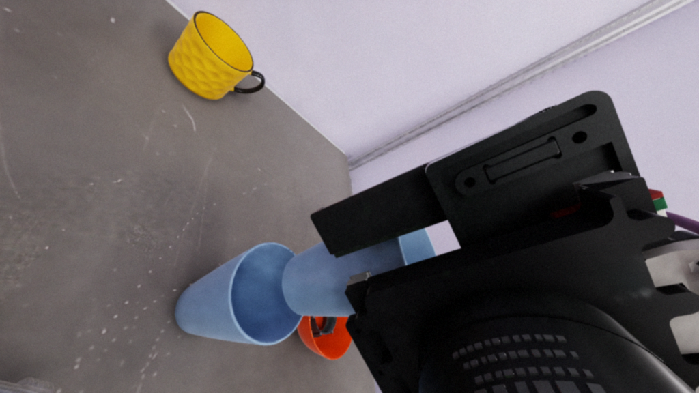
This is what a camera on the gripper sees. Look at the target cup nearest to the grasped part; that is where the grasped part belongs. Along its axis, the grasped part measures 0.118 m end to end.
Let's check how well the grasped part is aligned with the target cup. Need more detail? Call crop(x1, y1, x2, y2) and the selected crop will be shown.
crop(140, 53, 480, 393)
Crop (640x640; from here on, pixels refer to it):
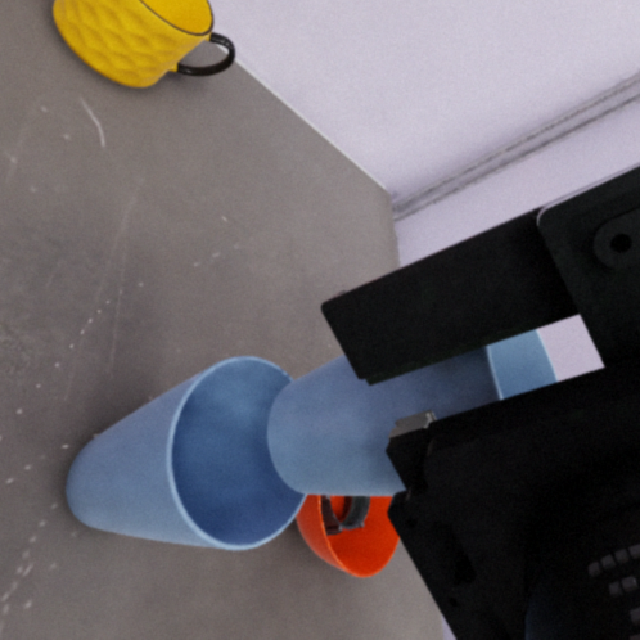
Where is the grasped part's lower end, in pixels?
[310, 433]
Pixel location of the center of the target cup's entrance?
[254, 443]
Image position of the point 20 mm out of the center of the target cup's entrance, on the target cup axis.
[283, 436]
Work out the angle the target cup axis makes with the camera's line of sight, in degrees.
40°
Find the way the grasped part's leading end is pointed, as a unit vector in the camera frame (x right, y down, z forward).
[-0.81, 0.36, 0.47]
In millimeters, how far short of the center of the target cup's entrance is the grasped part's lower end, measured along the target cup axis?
15.3 mm
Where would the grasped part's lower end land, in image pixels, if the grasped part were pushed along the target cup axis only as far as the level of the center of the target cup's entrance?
[288, 438]
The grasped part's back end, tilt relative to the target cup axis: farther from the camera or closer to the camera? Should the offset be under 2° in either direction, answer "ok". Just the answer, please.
ok
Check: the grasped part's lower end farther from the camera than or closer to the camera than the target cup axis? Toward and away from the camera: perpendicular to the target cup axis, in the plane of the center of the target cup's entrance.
Farther
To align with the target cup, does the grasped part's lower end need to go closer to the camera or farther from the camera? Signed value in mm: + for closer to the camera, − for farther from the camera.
22.1
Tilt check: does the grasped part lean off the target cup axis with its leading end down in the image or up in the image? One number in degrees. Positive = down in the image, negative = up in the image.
1
